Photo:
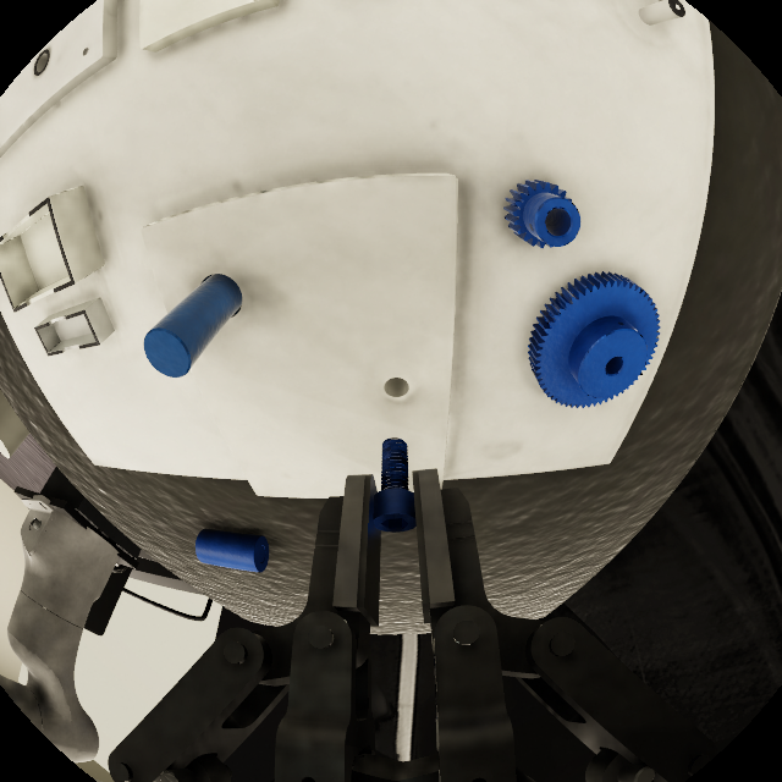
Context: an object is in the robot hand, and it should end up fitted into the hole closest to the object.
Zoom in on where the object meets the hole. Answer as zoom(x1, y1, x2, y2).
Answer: zoom(270, 330, 480, 540)
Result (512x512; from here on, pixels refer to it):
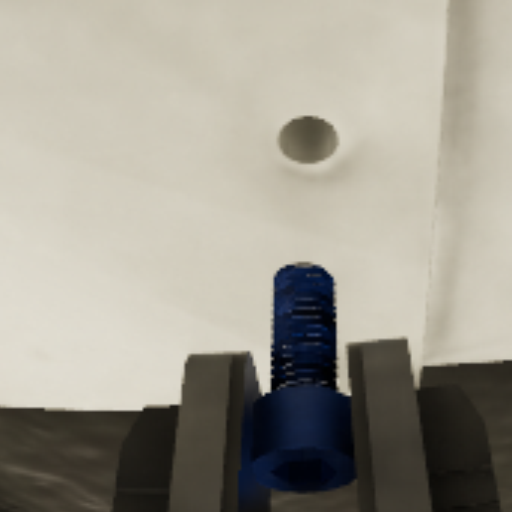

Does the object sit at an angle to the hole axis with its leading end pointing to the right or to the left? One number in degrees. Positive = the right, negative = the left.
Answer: 0

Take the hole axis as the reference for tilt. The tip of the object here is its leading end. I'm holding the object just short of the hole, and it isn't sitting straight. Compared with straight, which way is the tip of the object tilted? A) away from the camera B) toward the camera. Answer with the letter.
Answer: B

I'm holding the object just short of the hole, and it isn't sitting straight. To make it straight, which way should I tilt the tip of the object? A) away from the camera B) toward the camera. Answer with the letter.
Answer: A
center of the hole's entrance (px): [308, 141]
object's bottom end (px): [303, 280]
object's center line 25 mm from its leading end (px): [304, 460]
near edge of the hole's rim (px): [308, 117]
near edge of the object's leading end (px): [303, 260]
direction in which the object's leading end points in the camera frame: [0.00, -0.68, 0.73]
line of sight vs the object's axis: 52°
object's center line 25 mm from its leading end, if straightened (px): [303, 453]
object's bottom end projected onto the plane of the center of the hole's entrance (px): [304, 138]
